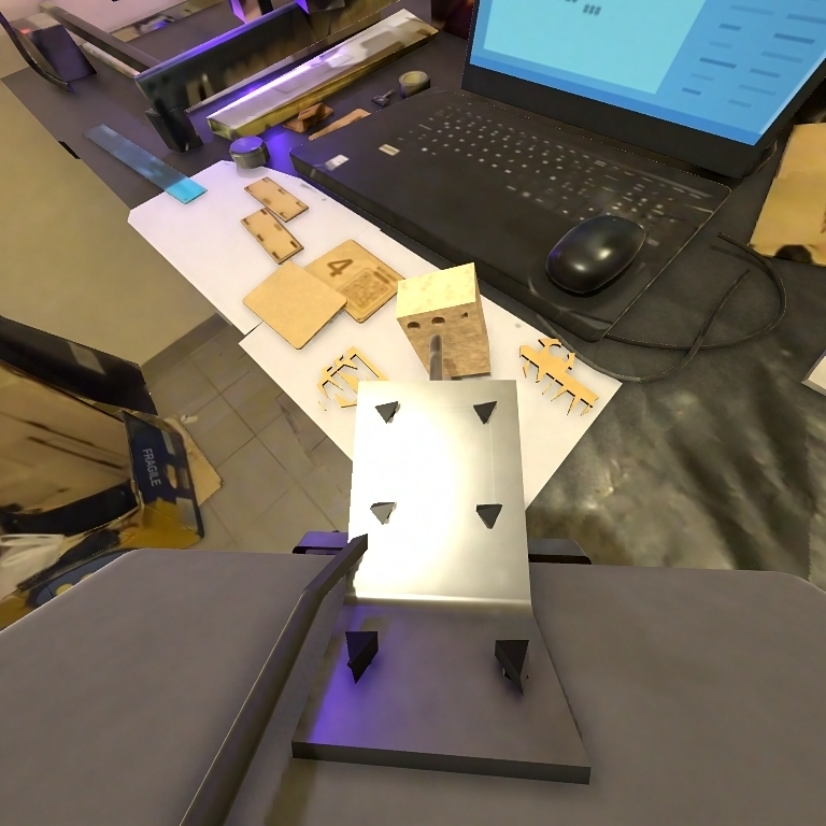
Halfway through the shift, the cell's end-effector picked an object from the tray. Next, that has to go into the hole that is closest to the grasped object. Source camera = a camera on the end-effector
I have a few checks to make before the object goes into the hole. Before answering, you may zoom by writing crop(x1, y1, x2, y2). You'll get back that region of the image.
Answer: crop(380, 300, 490, 410)
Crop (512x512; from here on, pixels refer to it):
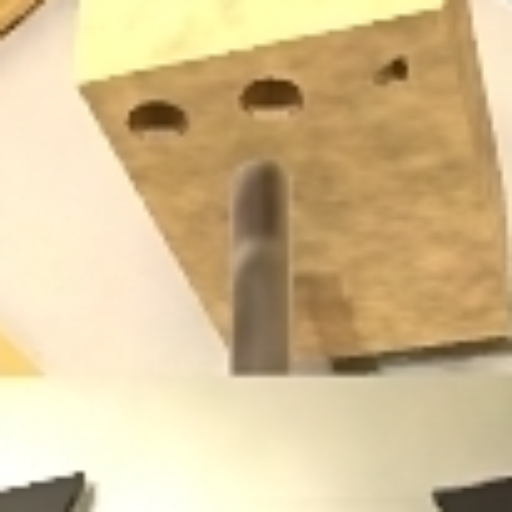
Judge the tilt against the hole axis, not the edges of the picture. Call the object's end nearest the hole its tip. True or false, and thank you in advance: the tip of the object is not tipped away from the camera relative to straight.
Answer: False
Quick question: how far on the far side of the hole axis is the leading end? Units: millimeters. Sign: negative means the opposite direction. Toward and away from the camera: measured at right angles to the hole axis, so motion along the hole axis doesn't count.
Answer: 1
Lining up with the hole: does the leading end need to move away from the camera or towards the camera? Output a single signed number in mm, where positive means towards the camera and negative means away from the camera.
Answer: 1
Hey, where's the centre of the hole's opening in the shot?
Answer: x=271, y=99
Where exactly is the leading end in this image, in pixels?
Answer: x=261, y=179
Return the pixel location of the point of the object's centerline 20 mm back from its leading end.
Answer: x=261, y=293
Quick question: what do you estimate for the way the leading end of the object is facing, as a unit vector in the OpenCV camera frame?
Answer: [0.04, -0.86, 0.51]
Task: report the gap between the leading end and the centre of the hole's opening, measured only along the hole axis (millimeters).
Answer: 13
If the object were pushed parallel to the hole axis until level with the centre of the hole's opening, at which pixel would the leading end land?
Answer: x=262, y=105
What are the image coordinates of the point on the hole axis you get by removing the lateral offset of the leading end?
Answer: x=270, y=174
